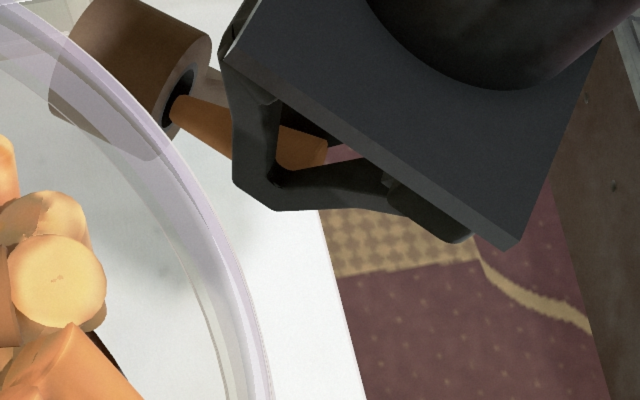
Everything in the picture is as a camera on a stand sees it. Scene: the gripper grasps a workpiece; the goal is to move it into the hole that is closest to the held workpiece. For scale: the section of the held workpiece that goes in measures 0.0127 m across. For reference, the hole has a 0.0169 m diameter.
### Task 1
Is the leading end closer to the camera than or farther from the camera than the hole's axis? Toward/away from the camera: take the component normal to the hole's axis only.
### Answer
Closer
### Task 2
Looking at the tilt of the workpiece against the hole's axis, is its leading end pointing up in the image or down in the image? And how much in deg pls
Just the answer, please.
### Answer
Down, 1°
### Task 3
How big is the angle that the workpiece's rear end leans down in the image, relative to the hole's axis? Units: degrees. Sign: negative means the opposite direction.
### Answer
-1
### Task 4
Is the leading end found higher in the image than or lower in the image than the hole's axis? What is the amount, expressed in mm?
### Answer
Lower, 2 mm
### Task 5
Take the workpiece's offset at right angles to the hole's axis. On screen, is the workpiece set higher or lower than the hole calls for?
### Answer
lower
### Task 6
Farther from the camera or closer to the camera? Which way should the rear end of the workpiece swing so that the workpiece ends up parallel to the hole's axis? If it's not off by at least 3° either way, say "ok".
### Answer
ok
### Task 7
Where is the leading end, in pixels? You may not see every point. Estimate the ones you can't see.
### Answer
(174, 106)
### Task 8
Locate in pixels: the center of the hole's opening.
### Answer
(177, 98)
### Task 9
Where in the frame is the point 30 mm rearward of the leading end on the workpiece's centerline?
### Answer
(278, 155)
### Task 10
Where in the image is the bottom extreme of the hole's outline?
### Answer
(163, 128)
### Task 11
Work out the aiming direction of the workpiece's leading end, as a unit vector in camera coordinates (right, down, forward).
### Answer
[-0.89, -0.42, 0.17]
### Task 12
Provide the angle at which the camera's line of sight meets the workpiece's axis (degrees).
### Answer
74°
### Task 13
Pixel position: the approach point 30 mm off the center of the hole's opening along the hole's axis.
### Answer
(279, 149)
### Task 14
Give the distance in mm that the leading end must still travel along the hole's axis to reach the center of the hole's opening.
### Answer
2 mm
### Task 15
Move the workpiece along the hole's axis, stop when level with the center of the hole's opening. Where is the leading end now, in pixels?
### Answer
(167, 103)
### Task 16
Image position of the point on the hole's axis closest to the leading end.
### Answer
(184, 101)
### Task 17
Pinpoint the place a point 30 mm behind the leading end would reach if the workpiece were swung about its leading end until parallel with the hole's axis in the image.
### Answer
(277, 158)
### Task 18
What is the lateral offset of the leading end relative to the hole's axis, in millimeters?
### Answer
7 mm
